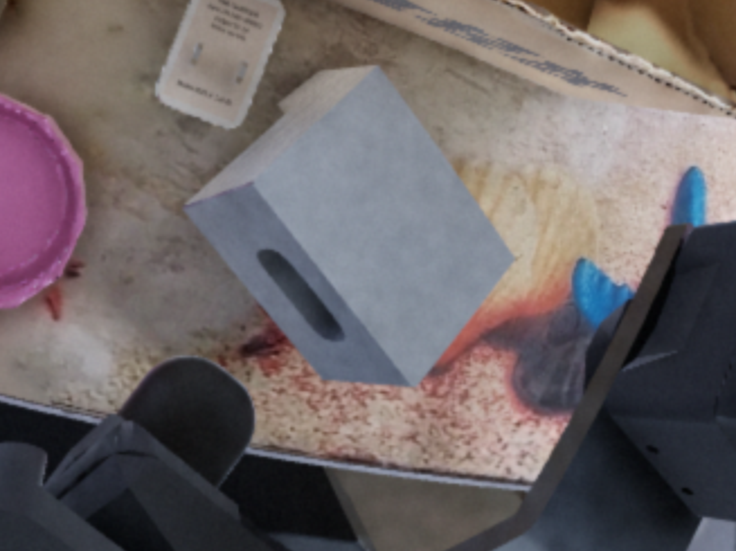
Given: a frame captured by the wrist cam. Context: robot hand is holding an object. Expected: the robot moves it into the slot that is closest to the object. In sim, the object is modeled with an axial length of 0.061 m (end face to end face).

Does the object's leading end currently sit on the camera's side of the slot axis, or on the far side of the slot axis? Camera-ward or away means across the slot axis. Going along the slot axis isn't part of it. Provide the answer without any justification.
camera's side
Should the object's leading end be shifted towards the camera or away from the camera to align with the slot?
away
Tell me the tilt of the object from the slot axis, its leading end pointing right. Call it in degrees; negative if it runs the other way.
-8
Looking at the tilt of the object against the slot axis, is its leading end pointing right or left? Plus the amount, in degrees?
8° left
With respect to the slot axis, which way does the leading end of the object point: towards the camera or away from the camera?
towards
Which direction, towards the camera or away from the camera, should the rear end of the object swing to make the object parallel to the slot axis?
towards
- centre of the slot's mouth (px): (301, 296)
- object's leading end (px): (226, 372)
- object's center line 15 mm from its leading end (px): (187, 425)
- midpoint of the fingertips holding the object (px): (145, 474)
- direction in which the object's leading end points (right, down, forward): [0.58, -0.73, 0.37]
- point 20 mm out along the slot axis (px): (248, 351)
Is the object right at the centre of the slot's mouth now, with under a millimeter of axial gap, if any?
no
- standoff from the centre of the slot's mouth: 29.6 mm
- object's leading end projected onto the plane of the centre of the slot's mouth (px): (308, 287)
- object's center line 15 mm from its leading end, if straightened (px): (181, 418)
